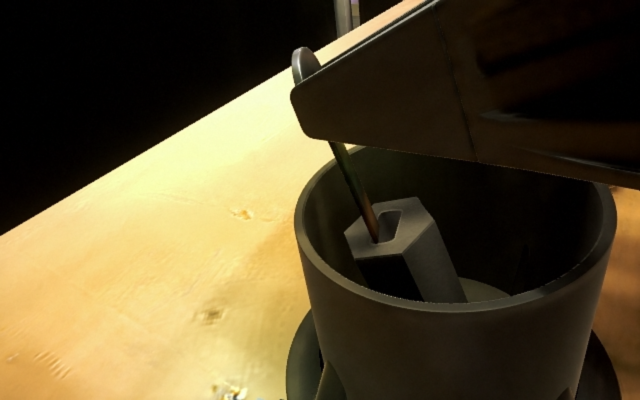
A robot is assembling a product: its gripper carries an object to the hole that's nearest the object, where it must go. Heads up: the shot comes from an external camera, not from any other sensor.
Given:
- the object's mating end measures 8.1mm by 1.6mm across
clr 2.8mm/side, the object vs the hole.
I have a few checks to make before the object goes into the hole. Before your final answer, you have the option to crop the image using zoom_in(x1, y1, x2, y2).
zoom_in(270, 150, 430, 310)
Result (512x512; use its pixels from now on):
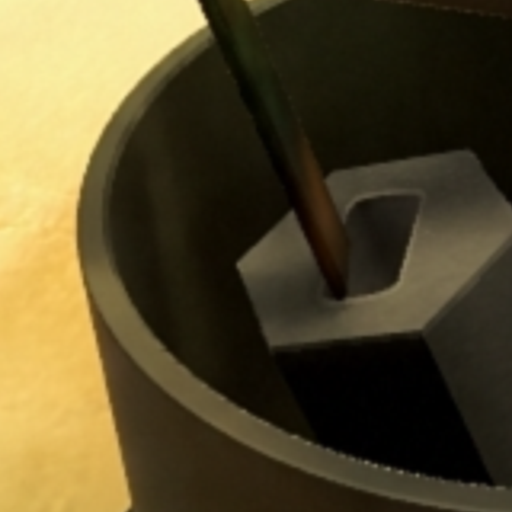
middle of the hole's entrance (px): (372, 244)
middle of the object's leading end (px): (344, 273)
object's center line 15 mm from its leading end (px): (286, 140)
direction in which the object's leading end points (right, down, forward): [0.38, 0.77, 0.51]
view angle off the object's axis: 52 degrees
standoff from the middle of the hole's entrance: 0.5 mm
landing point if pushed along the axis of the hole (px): (346, 277)

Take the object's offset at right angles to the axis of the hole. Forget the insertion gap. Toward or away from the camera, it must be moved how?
Away from the camera

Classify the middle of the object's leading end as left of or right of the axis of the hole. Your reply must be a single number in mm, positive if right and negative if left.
-3.4

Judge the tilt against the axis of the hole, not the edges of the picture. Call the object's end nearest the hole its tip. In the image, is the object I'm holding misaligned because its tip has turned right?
No

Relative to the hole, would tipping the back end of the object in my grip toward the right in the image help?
No

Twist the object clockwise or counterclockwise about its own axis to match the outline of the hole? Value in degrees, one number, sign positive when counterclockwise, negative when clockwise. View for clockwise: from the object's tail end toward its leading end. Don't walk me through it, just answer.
-10

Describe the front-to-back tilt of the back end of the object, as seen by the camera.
Leaning toward the camera

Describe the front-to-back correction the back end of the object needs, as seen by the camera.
Leaning away from the camera
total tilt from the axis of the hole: 3 degrees
